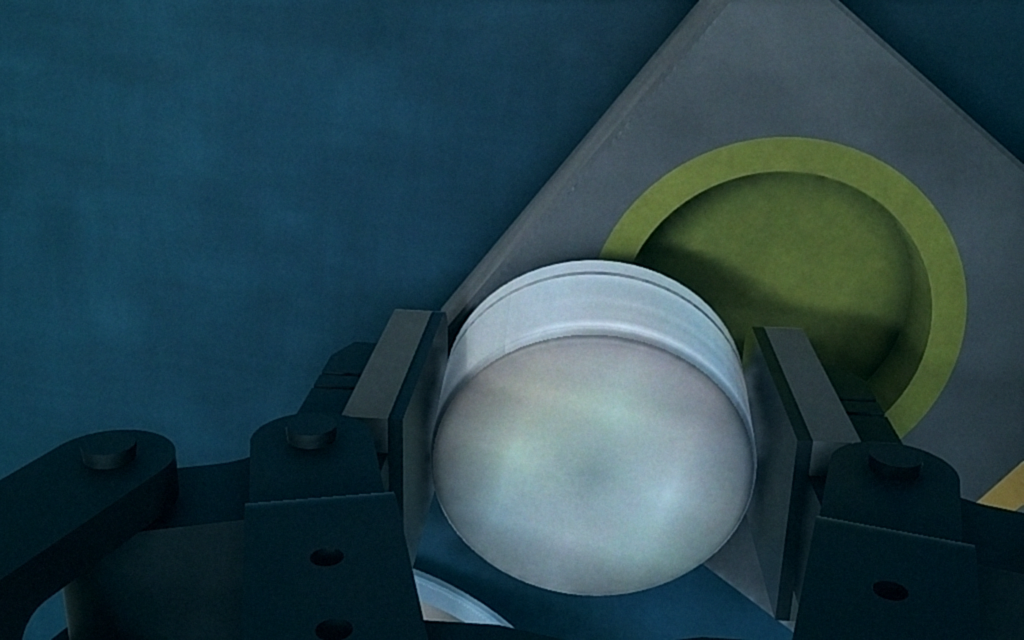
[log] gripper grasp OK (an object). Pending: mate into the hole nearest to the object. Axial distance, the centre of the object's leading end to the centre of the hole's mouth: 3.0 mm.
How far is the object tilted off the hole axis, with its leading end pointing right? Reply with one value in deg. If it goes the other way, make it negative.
2
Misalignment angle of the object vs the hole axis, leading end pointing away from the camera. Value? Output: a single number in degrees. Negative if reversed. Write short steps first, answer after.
Leading end at (593, 393)
10 mm back along its center line: (592, 435)
If it were straight, that would be at (592, 426)
The difference has a component of 9.3 px away from the camera
At about 7.02 px/mm, that's 9.3 / 7.02 = 1.3 mm
Its rear end leans asin(1.3 / 10) = 7° that way, so its leading end points towards the camera
=> -7
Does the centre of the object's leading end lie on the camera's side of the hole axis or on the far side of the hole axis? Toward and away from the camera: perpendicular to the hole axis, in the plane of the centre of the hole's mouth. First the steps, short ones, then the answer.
Leading end at (593, 393), hole at (773, 322)
Gap along the axis ≈ 3.0 mm
Pushed straight in, it lands at (593, 384)
Its miss has a component of 32.0 px away from the camera
Scale that way ≈ 6.73 px/mm
Offset = 32.0 / 6.73 = 4.8 mm
=> far side
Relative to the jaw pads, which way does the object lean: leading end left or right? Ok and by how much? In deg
0°
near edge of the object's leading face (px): (563, 261)
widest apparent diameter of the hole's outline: 316 px
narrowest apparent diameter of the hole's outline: 285 px
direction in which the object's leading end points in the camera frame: [0.07, -0.48, 0.87]
